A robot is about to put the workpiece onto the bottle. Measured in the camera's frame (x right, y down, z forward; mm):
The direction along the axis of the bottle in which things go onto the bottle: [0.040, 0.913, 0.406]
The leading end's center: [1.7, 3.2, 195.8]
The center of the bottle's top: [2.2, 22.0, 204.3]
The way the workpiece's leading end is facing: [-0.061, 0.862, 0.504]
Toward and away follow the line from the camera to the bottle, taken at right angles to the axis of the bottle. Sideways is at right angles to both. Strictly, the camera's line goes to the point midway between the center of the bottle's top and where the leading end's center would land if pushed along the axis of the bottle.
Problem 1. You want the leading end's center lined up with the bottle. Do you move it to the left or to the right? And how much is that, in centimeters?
0.04 cm left
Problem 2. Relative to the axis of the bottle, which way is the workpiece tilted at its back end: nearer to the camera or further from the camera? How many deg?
6° nearer
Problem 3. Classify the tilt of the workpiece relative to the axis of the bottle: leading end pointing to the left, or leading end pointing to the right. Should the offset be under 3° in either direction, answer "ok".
left
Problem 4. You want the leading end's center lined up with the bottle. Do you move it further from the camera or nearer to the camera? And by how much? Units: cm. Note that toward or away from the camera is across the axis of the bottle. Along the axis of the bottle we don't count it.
0.00 cm
